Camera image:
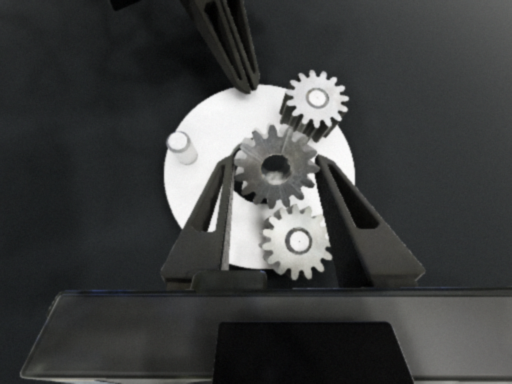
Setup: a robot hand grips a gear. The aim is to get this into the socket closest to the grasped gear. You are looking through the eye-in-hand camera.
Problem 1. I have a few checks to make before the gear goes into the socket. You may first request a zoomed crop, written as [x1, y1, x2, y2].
[180, 90, 350, 260]
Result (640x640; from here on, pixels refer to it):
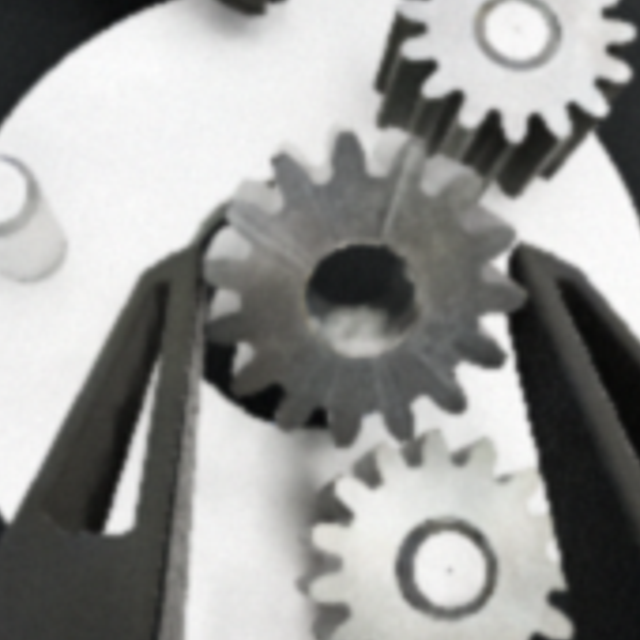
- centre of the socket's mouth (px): [308, 297]
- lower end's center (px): [349, 261]
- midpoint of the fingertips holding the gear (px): [355, 261]
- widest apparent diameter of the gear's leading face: 267 px
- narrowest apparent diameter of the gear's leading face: 259 px
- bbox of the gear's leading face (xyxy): [218, 122, 483, 384]
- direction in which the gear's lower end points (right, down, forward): [0.01, -0.34, 0.94]
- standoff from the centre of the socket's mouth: 26.0 mm
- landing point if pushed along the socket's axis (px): [330, 308]
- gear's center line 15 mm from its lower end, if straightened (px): [364, 224]
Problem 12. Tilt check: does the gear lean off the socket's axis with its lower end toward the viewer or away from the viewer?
away
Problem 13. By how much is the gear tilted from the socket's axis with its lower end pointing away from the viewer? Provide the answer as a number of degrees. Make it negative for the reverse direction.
31
